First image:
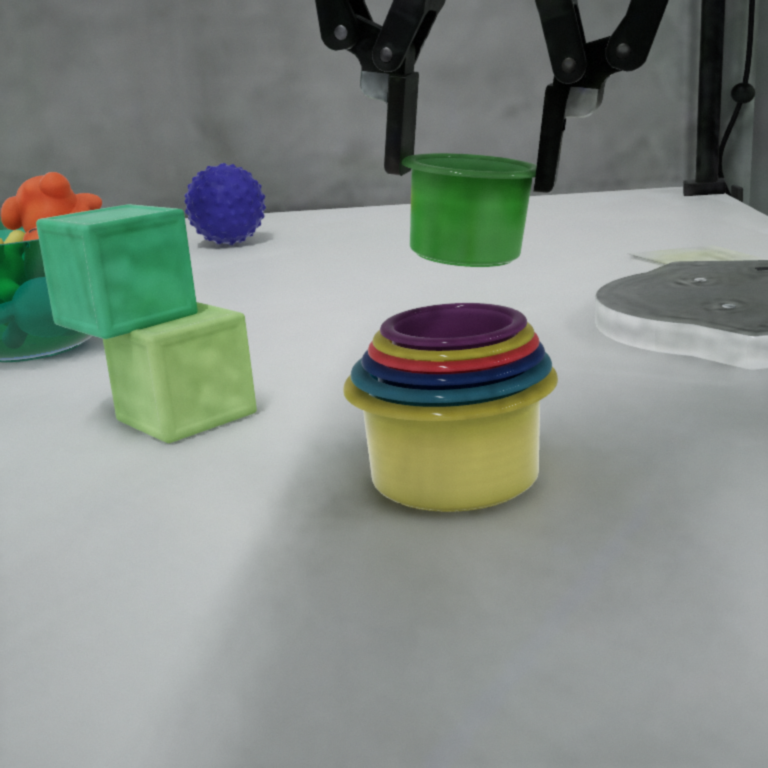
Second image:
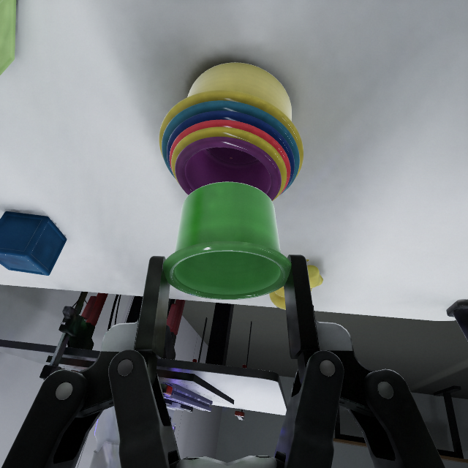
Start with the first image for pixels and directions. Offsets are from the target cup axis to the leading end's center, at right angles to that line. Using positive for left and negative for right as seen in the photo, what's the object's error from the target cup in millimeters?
-6.0 mm
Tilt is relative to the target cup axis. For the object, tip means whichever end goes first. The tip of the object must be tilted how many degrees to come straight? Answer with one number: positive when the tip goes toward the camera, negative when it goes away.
+2°
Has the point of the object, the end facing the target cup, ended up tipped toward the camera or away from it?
Away from it
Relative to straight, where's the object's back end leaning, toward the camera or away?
It's leaning toward the camera.
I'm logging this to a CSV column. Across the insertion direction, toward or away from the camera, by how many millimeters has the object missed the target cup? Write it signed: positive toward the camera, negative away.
-7.6
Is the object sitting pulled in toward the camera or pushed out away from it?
Pushed out away from the camera, 7.6 mm.
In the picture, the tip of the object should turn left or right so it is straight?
right
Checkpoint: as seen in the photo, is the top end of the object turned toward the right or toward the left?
right
